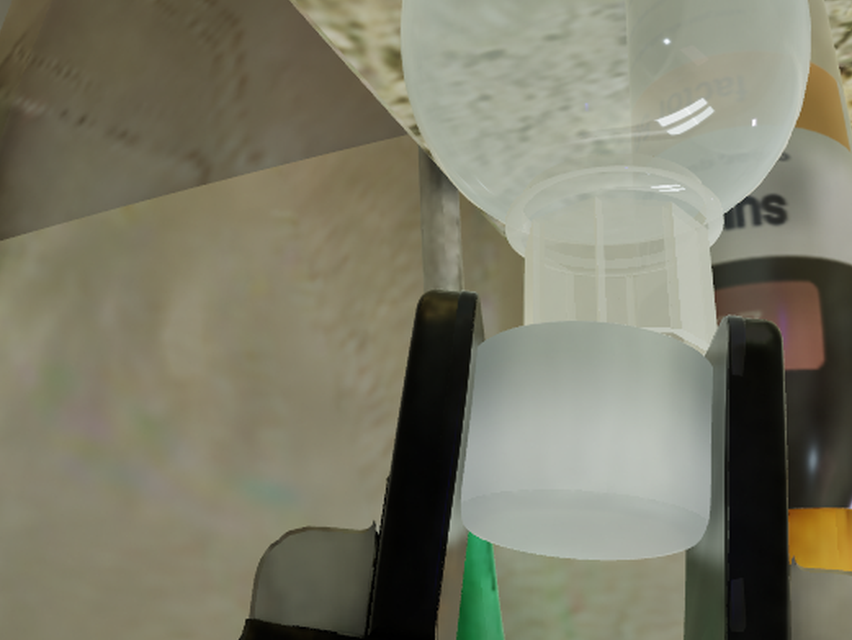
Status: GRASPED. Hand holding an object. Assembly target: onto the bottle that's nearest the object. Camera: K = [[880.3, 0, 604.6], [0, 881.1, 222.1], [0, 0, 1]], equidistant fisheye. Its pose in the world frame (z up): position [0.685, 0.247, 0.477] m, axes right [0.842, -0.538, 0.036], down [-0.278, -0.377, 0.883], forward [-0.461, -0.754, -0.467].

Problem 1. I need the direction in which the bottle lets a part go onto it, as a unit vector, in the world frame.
[0.00, 0.00, -1.00]

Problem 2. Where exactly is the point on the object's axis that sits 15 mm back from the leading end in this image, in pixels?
(583, 500)

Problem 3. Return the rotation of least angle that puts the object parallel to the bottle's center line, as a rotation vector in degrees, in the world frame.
[8, 1, 0]

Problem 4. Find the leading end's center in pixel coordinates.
(591, 377)

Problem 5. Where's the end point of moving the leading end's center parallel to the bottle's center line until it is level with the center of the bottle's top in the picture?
(591, 356)

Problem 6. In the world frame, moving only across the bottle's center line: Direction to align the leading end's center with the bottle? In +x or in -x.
+x

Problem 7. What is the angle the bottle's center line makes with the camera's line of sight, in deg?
71.1°

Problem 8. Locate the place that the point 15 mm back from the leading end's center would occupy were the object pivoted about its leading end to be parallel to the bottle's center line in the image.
(596, 503)

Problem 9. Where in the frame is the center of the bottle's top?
(620, 360)

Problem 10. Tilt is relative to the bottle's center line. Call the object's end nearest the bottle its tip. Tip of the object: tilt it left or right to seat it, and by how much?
Left by 4.9°

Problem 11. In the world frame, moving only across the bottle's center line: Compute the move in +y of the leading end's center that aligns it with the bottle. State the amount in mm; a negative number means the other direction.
-3

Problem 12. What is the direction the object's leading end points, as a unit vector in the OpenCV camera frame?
[0.05, -0.83, 0.56]

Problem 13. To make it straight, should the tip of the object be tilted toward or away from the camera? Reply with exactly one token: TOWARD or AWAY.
TOWARD
